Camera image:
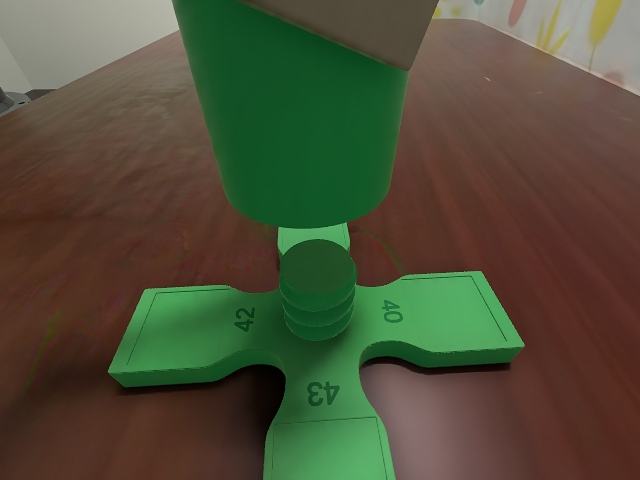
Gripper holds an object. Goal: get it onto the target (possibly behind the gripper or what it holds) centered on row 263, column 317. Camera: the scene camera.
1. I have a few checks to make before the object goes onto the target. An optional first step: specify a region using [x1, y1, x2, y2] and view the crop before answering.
[130, 0, 480, 350]
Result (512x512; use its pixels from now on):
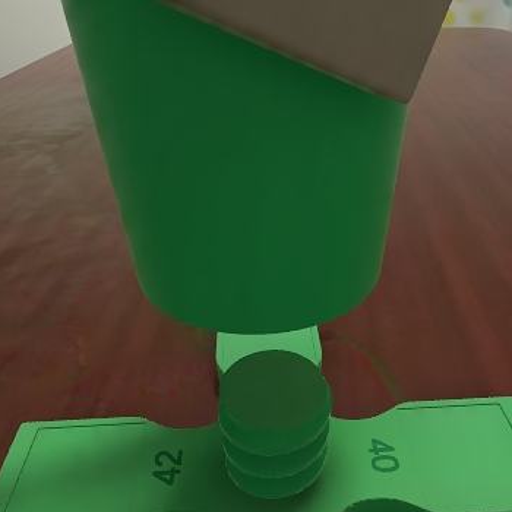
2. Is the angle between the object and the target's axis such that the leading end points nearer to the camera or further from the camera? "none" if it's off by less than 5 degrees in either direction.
none
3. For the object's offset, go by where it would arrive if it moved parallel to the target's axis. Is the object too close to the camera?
No.
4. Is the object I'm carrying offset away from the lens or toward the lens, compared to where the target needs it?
It's offset away from the lens.
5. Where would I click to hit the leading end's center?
(259, 256)
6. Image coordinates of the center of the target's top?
(273, 386)
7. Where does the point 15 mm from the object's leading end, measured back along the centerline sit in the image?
(255, 169)
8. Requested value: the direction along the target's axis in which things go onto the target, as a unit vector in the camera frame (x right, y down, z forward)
[0.01, 0.73, 0.69]
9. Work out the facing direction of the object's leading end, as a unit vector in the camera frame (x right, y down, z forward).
[0.01, 0.73, 0.68]
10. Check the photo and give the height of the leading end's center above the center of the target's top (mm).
25 mm
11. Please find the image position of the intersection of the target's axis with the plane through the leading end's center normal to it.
(271, 284)
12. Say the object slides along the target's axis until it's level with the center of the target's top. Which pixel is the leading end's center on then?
(264, 356)
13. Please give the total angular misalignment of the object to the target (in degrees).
0 degrees
